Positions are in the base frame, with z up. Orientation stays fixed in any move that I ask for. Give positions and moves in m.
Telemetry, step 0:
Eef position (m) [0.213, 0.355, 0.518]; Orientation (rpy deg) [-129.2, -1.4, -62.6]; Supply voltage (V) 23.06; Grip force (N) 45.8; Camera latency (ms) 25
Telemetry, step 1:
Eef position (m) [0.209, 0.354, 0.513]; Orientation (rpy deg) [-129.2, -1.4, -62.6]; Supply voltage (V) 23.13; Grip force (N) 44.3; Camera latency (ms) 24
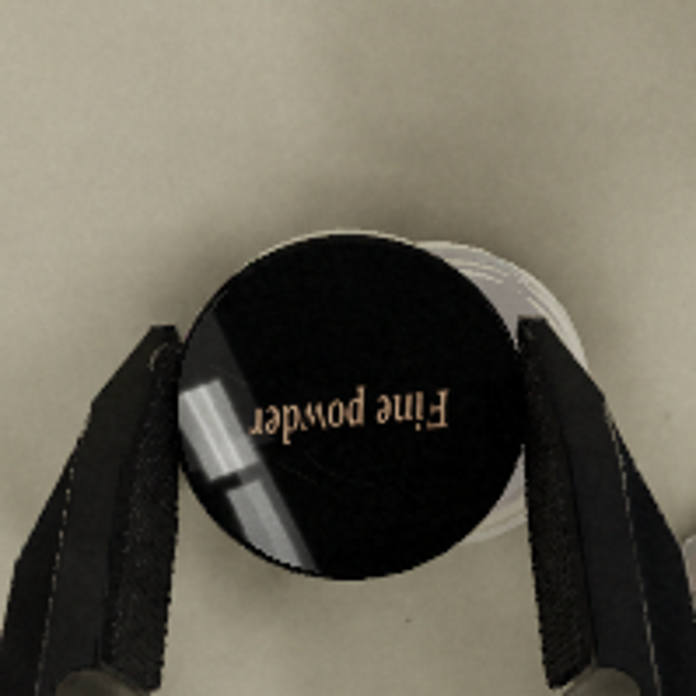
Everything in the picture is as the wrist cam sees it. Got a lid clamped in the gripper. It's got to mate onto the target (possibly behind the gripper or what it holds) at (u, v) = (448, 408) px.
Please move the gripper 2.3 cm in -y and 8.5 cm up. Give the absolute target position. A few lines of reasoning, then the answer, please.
Now at [0.209, 0.354, 0.513]
Move by [0.000, -0.023, 0.085]
x: 0.209 + 0.000 = 0.209
y: 0.354 - 0.023 = 0.331
z: 0.513 + 0.085 = 0.598
Final answer: [0.209, 0.331, 0.598]
